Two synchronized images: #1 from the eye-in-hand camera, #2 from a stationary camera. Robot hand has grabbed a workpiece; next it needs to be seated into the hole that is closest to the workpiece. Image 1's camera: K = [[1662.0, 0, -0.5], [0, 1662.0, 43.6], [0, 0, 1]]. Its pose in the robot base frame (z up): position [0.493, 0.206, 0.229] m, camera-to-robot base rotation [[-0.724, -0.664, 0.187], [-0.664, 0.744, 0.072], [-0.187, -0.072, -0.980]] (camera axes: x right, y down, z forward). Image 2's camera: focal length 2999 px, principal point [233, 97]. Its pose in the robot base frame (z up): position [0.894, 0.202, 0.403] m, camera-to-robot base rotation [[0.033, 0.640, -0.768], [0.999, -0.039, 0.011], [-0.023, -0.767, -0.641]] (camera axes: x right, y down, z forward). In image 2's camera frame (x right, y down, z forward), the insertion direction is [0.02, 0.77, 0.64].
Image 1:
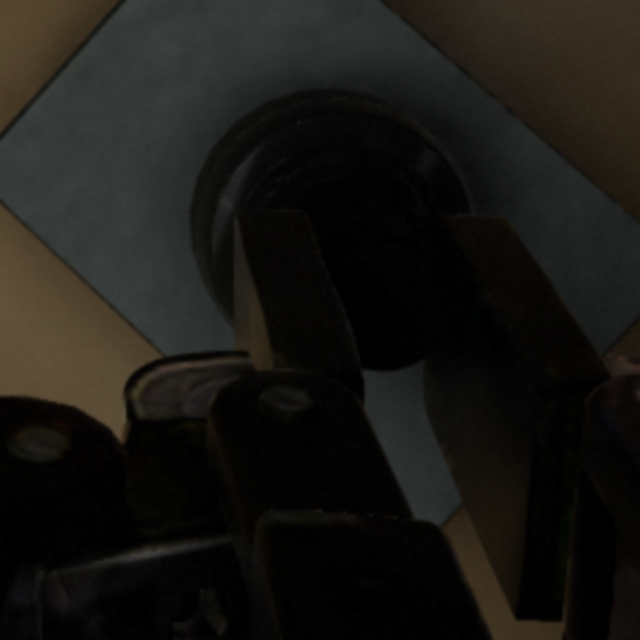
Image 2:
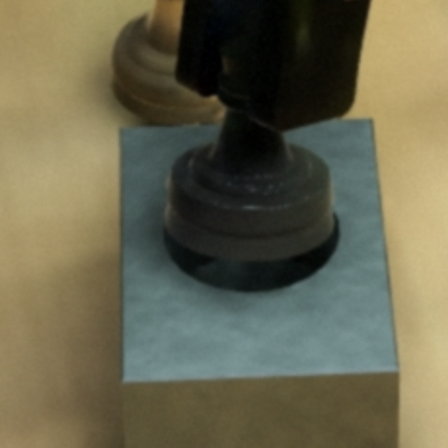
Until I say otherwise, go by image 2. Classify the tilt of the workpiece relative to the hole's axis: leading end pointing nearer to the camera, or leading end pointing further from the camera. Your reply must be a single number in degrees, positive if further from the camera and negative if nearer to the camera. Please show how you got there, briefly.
If it were straight, the workpiece would be seen about 48° from end-on
It's seen about 62° from end-on
Its rear end leans 62 - 48 = 14° further from the camera, so its leading end points nearer to the camera
Final answer: -14

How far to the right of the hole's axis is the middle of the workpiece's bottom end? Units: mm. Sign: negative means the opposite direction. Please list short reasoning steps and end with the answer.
Leading end at [249, 221], hole at [251, 231]
Gap along the axis ≈ 4.0 mm
Pushed straight in, it lands at [249, 237]
Its miss has a component of 1.8 px to the left
Scale that way ≈ 5.44 px/mm
Offset = 1.8 / 5.44 = 0.3 mm
Final answer: -0.3

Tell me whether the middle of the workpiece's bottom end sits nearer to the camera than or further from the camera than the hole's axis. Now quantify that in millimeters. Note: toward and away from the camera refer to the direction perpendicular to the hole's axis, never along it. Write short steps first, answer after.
Leading end at [249, 221], hole at [251, 231]
Gap along the axis ≈ 4.0 mm
Pushed straight in, it lands at [249, 237]
Its miss has a component of 6.0 px nearer to the camera
Scale that way ≈ 3.68 px/mm
Offset = 6.0 / 3.68 = 1.6 mm
Final answer: 1.6 mm nearer

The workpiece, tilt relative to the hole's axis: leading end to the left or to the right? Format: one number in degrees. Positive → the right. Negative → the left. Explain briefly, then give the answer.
Leading end at [249, 221]
30 mm back along its center line: [252, 72]
If it were straight, that would be at [246, 95]
The difference has a component of 7.0 px to the right
At about 5.64 px/mm, that's 7.0 / 5.64 = 1.2 mm
Its rear end leans asin(1.2 / 30) = 2° that way, so its leading end points to the left
Final answer: -2
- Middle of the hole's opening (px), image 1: [333, 232]
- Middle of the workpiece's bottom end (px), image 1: [325, 221]
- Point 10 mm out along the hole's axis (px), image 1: [334, 235]
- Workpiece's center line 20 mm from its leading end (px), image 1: [356, 267]
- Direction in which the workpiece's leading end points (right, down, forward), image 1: [0.03, -0.13, 0.99]
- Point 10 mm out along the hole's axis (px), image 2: [250, 190]
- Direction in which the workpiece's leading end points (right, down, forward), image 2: [-0.02, 0.90, 0.43]
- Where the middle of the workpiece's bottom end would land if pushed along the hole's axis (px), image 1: [325, 220]
